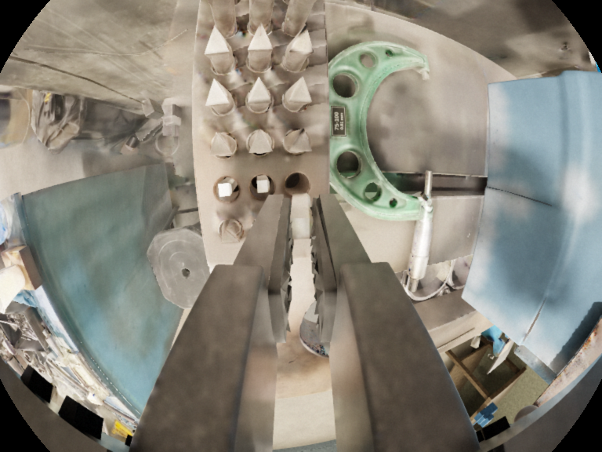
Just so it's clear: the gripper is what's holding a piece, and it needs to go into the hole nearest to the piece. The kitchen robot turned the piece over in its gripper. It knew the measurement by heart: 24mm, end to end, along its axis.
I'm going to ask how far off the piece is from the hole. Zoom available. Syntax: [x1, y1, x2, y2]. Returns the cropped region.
[240, 150, 340, 250]
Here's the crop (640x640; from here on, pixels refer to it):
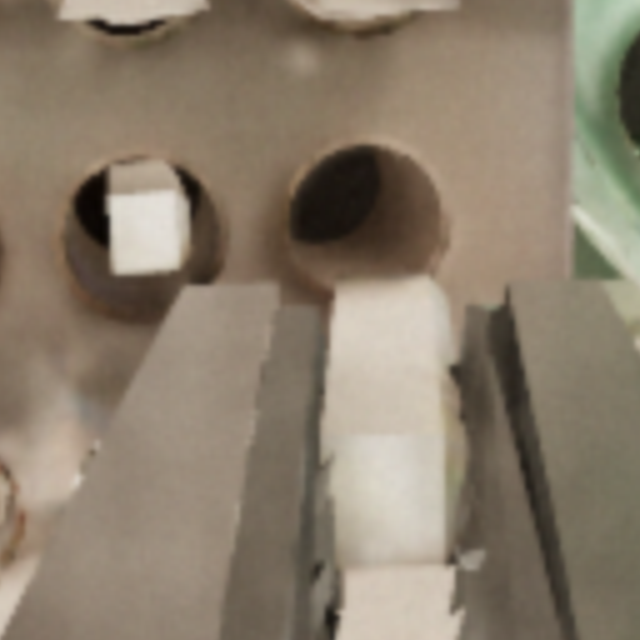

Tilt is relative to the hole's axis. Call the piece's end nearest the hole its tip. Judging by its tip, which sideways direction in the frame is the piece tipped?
Right

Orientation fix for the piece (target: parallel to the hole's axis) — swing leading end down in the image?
yes

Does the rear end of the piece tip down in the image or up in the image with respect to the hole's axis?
down
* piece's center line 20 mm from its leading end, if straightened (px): [478, 418]
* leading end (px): [392, 325]
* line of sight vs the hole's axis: 12°

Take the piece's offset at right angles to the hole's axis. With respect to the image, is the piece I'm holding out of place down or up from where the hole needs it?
down

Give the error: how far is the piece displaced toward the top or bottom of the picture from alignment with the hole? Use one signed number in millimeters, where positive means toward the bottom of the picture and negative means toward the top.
+1.8 mm
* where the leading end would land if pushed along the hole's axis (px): [319, 247]

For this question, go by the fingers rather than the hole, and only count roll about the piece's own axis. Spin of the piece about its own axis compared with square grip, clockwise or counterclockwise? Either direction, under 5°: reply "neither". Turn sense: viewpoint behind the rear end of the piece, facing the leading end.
neither
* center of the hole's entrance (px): [367, 222]
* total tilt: 12°
